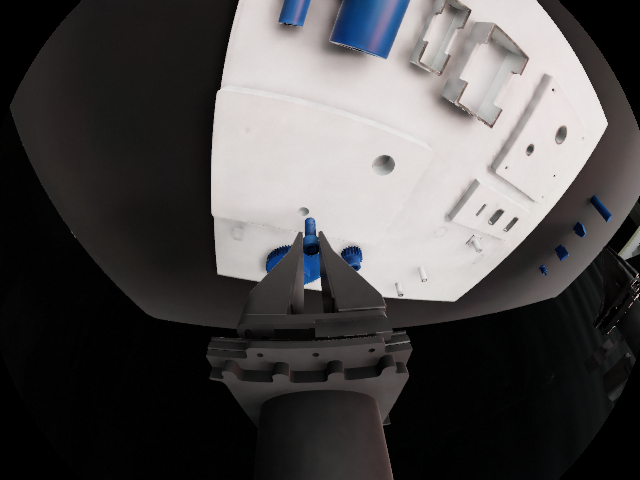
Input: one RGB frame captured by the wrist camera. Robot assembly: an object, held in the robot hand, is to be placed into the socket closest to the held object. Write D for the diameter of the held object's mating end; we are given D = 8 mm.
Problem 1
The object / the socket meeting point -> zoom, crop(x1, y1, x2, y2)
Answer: crop(250, 180, 350, 280)
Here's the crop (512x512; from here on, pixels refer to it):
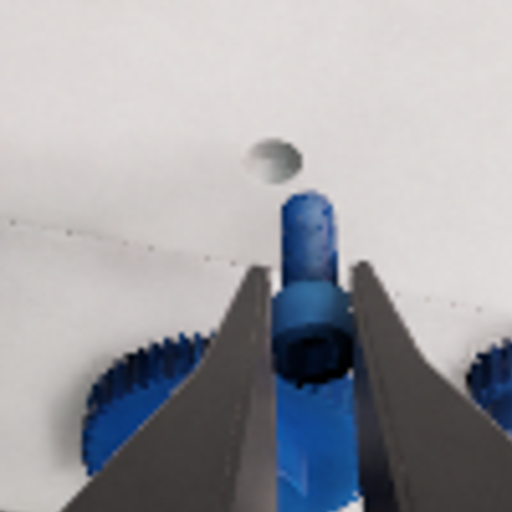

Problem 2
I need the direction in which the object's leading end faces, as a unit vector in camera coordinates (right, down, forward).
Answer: [-0.05, -0.72, 0.69]

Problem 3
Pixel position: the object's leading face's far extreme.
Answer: [306, 232]

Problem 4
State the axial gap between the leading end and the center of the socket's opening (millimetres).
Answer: 13.3

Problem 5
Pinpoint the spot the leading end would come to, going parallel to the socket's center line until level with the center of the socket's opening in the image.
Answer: [308, 153]

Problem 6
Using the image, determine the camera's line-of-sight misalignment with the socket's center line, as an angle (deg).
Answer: 40

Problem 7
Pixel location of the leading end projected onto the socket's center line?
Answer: [270, 220]

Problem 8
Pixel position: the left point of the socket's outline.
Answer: [243, 162]

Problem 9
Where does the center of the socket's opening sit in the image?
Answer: [272, 162]

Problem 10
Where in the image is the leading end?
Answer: [307, 211]

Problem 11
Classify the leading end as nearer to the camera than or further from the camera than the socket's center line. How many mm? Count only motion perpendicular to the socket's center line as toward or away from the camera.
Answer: 2.0 mm nearer

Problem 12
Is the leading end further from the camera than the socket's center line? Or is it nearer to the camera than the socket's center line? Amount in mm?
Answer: 2.0 mm nearer

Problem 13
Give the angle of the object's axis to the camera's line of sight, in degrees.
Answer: 42
